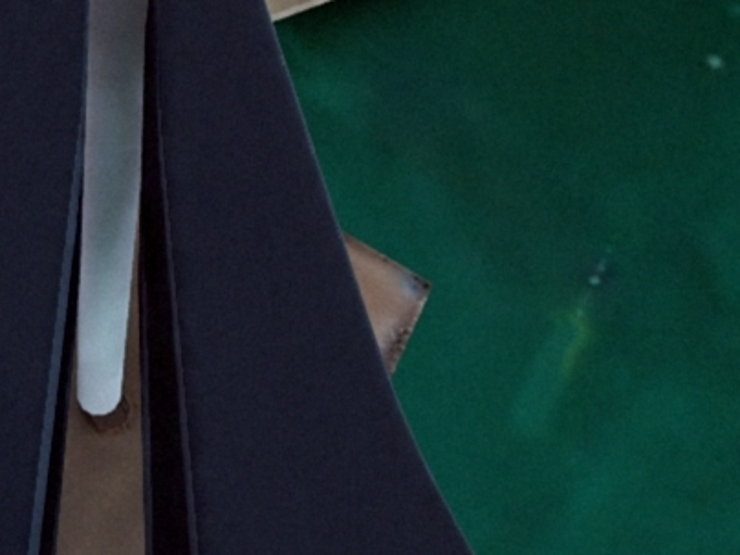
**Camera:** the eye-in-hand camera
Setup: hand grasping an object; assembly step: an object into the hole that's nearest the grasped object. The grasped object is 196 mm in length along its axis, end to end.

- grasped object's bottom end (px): (98, 395)
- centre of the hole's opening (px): (109, 409)
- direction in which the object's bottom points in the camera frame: [-0.04, 0.49, 0.87]
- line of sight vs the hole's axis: 18°
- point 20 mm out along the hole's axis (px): (124, 347)
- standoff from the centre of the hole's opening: 4.9 mm
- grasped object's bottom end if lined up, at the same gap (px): (112, 395)
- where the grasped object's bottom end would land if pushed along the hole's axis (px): (95, 409)

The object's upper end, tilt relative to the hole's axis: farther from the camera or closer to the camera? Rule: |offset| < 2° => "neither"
closer

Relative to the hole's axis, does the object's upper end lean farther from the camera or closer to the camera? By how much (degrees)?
closer, 4°

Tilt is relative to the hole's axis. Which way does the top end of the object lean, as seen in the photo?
Left

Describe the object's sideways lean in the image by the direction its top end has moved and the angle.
Left, 2°

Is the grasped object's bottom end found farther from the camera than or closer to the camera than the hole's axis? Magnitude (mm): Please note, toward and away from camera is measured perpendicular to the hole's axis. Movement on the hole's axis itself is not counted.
closer, 0.4 mm
